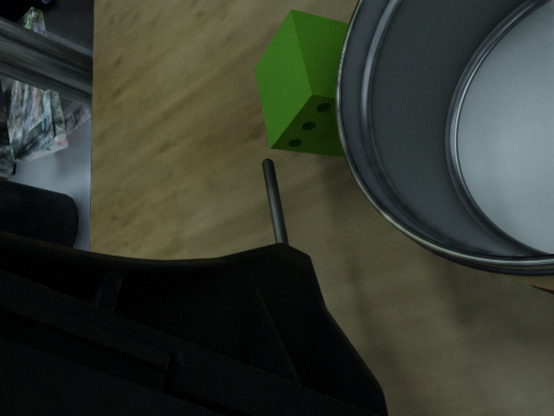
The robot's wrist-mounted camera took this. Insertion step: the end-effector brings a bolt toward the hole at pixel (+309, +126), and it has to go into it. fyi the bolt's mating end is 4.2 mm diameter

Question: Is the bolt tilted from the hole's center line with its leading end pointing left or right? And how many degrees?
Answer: 1° right

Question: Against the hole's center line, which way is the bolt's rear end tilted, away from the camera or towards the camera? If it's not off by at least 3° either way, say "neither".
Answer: neither

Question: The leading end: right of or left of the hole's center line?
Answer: Left

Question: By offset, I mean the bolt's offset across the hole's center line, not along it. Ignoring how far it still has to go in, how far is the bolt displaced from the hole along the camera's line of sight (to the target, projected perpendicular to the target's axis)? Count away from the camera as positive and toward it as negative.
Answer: -7.4 mm

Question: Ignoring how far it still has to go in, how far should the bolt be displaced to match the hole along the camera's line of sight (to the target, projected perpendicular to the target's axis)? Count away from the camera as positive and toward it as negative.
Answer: +7.4 mm
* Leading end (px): (267, 160)
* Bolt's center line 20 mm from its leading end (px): (276, 210)
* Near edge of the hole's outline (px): (308, 121)
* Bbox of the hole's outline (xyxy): [302, 121, 316, 130]
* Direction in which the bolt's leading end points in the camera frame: [-0.16, -0.89, 0.43]
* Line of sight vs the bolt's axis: 60°
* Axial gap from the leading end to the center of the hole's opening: 15.5 mm
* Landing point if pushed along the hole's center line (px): (260, 125)
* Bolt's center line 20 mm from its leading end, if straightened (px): (276, 210)
